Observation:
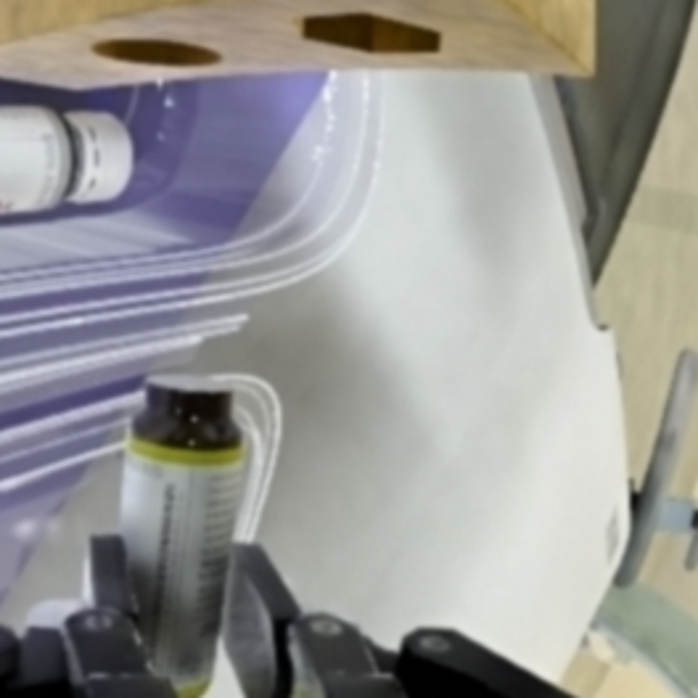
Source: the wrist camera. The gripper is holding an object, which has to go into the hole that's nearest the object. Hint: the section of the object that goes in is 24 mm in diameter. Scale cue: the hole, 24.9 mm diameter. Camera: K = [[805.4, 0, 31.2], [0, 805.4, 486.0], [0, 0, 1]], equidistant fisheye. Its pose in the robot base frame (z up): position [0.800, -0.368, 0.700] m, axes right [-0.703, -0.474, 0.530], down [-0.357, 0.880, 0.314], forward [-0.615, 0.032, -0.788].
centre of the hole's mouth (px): (157, 53)
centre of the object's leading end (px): (190, 382)
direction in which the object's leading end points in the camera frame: [0.04, -0.95, -0.30]
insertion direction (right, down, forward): [0.05, -0.94, -0.34]
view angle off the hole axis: 78 degrees
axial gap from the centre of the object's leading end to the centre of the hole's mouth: 63.8 mm
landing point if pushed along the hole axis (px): (216, 62)
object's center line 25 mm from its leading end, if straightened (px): (177, 499)
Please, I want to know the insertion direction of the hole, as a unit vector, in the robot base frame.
[0.50, -0.86, 0.00]
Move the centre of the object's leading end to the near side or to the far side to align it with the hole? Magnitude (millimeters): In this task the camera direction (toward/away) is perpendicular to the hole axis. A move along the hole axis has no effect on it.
Unclear from this view: probably between 13.0 mm to the near side and 1.0 mm to the near side. I'd look again from closer, or from another side.
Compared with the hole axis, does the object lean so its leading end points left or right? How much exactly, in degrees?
1 degree left
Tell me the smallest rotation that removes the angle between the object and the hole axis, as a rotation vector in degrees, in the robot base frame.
[-2, -1, 0]
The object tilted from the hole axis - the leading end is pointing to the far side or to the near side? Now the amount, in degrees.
2 degrees to the far side
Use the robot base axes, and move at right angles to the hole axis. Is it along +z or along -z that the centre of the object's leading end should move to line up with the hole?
-z
